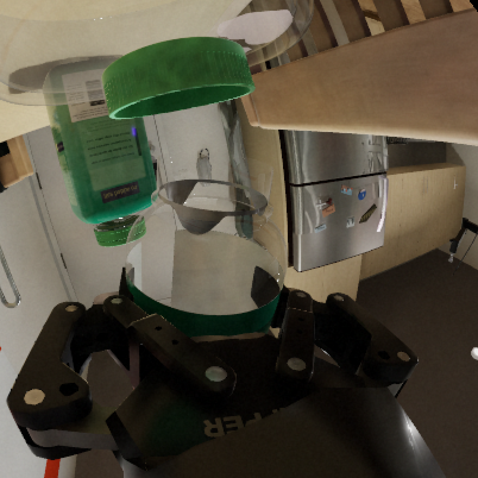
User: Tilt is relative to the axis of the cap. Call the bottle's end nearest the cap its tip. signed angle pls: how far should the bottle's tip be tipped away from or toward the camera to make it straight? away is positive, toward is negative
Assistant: +4.9°

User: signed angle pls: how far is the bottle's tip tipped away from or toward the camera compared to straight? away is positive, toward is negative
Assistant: -4.9°

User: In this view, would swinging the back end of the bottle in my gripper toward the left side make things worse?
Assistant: Yes

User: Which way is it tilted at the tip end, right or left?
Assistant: right

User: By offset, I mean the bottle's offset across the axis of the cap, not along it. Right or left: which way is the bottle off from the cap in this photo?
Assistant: It's off to the right.

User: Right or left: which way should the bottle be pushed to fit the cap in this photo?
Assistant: It should be pushed to the left.

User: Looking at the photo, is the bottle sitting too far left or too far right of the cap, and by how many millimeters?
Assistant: Too far right, 9.2 mm
